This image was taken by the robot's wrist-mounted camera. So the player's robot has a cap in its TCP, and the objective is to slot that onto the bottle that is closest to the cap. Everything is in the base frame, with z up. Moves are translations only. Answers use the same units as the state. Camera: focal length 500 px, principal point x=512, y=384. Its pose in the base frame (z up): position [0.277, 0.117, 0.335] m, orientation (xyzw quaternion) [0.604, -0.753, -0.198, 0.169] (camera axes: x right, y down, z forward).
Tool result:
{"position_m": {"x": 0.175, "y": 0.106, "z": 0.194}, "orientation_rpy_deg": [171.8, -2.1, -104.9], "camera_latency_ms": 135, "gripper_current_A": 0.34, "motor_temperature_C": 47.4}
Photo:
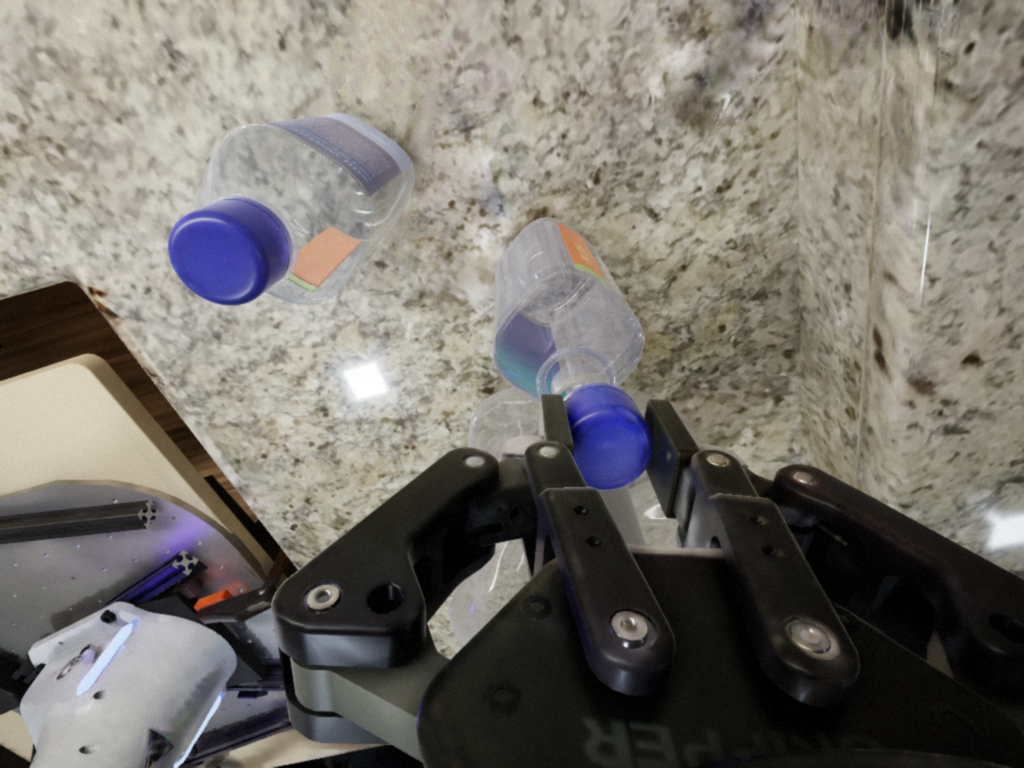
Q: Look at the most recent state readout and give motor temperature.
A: 47.4 C
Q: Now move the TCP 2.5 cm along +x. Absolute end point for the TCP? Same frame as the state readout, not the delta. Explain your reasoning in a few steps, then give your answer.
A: Now at {"x": 0.175, "y": 0.106, "z": 0.194}
Move by {"x": 0.025, "y": 0.000, "z": 0.000}
x: 0.175 + 0.025 = 0.200
y: 0.106 + 0.000 = 0.106
z: 0.194 + 0.000 = 0.194
Final answer: {"x": 0.200, "y": 0.106, "z": 0.194}
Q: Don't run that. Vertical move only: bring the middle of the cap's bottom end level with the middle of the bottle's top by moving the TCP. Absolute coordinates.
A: {"x": 0.175, "y": 0.106, "z": 0.182}
